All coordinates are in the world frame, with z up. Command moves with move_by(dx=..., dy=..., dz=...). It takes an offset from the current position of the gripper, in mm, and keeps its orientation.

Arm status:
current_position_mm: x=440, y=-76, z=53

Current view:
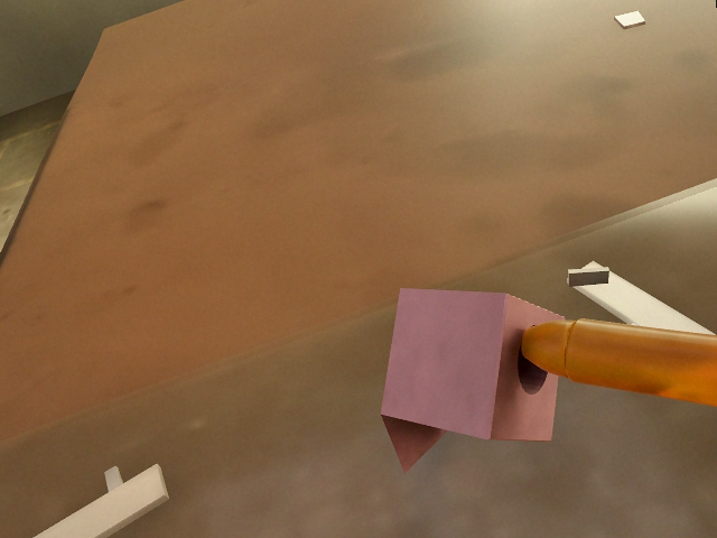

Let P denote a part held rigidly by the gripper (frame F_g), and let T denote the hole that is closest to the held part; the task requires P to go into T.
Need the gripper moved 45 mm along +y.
move_by(dx=0, dy=45, dz=0)
